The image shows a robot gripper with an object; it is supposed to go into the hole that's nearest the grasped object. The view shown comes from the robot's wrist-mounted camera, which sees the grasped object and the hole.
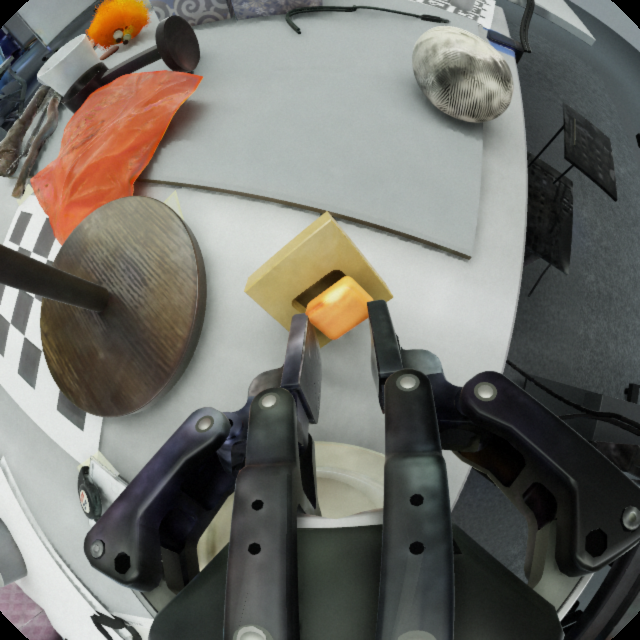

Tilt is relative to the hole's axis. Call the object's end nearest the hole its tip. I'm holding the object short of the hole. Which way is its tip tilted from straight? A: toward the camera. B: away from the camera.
B
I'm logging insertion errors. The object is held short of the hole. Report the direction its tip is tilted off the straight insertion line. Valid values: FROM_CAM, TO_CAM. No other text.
FROM_CAM
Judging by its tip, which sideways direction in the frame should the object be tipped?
Left
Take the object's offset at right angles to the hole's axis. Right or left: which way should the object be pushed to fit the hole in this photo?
It should be pushed to the left.
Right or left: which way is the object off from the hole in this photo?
It's off to the right.
